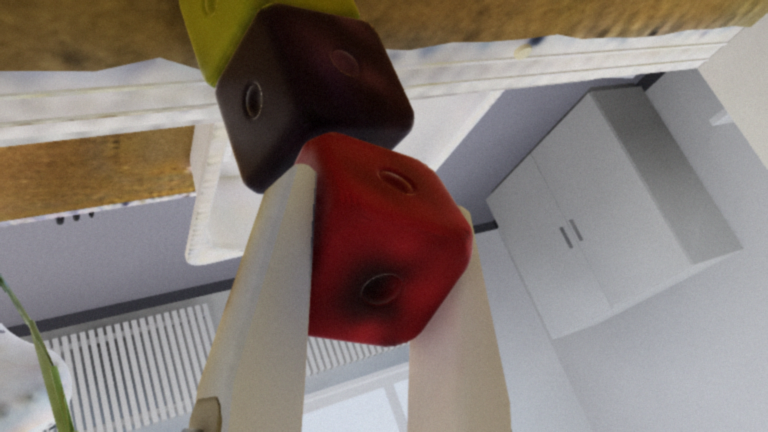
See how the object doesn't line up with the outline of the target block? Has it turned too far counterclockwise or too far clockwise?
clockwise

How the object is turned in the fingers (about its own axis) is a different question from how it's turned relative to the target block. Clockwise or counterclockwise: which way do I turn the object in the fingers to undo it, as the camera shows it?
counterclockwise

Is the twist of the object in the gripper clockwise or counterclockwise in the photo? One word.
clockwise

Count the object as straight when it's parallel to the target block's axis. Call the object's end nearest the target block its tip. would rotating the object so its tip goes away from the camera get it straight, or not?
no

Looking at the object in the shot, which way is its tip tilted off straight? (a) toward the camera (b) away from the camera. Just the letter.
b

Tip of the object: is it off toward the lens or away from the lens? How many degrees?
Away from the lens, 28°

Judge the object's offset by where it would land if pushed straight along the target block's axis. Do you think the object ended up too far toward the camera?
Yes

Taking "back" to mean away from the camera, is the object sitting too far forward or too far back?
too far forward

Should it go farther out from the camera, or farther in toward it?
Farther out from the camera, 4.0 mm.
